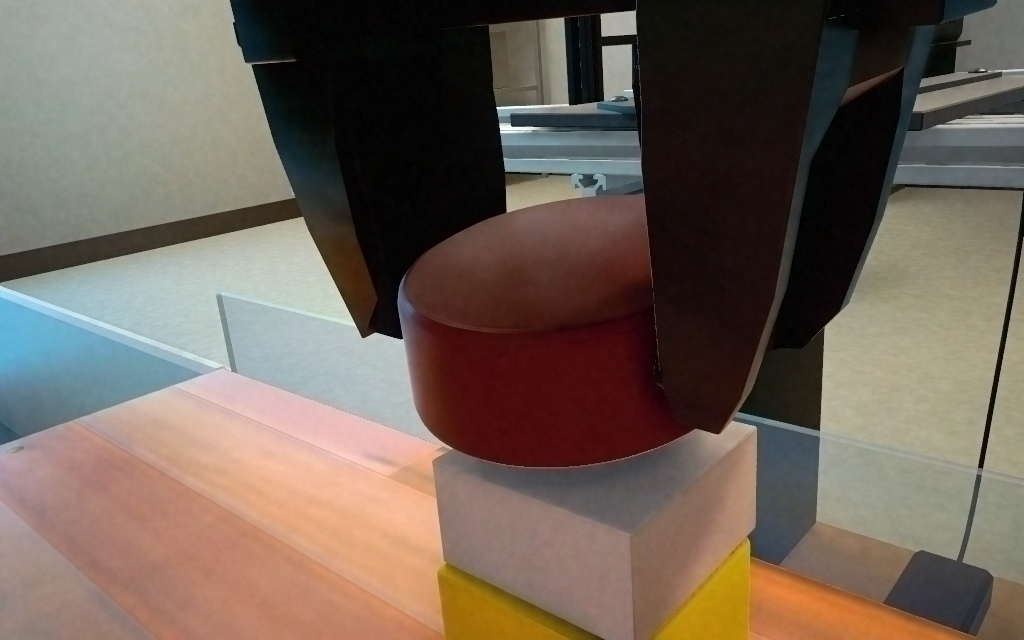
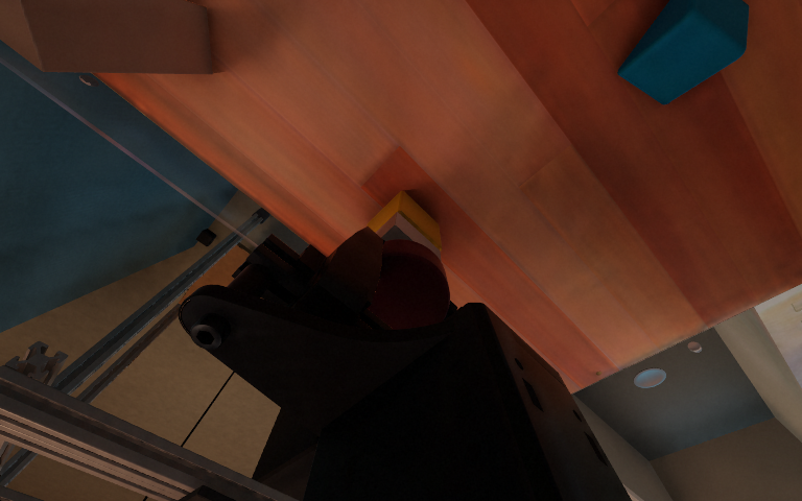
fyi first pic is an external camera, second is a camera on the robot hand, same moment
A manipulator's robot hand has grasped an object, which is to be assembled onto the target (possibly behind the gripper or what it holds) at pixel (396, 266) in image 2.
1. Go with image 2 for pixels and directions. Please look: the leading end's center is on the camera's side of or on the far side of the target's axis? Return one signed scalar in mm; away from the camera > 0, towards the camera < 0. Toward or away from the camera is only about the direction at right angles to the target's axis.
3.2
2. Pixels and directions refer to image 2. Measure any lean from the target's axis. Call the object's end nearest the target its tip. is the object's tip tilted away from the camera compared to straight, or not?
yes
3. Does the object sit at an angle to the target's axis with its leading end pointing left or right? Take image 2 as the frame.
Left
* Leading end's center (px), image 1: (577, 371)
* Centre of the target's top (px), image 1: (595, 442)
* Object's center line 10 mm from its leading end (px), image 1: (565, 299)
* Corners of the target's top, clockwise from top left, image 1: (427, 460), (572, 380), (760, 425), (630, 536)
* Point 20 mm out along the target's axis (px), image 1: (587, 286)
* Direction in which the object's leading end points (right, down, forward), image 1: [0.17, 0.88, 0.44]
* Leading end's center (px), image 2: (398, 283)
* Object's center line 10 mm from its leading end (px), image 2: (399, 295)
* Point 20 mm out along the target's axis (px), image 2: (392, 293)
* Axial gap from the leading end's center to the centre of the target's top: 8.3 mm
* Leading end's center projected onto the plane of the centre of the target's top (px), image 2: (399, 272)
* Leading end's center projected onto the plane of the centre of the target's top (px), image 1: (580, 432)
